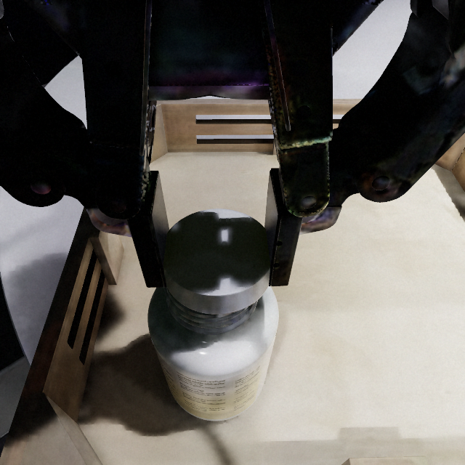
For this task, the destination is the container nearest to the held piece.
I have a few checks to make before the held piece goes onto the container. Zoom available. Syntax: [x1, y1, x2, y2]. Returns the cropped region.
[130, 190, 330, 390]
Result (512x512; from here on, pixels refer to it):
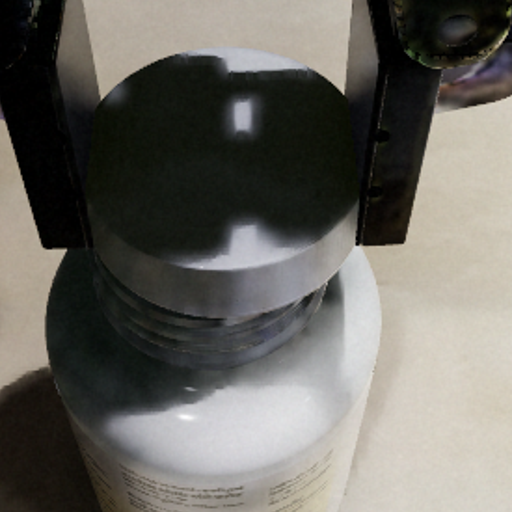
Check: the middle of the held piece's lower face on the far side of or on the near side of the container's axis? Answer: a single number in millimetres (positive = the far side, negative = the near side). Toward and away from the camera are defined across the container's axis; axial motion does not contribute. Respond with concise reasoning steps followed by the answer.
Bottom at [225, 196], container at [210, 217]
Gap along the axis ≈ 4.6 mm
Pushed straight on, it lands at [226, 214]
Its miss has a component of 1.8 px to the far side
Scale that way ≈ 5.6 px/mm
Offset = 1.8 / 5.6 = 0.3 mm
Answer: +0.3
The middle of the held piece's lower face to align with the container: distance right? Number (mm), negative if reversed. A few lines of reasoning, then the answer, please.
Bottom at [225, 196], container at [210, 217]
Gap along the axis ≈ 4.6 mm
Pushed straight on, it lands at [226, 214]
Its miss has a component of 15.8 px right
Scale that way ≈ 6.78 px/mm
Offset = 15.8 / 6.78 = 2.3 mm
Answer: -2.3
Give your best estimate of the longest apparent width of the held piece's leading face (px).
278
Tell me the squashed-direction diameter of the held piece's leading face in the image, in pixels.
223
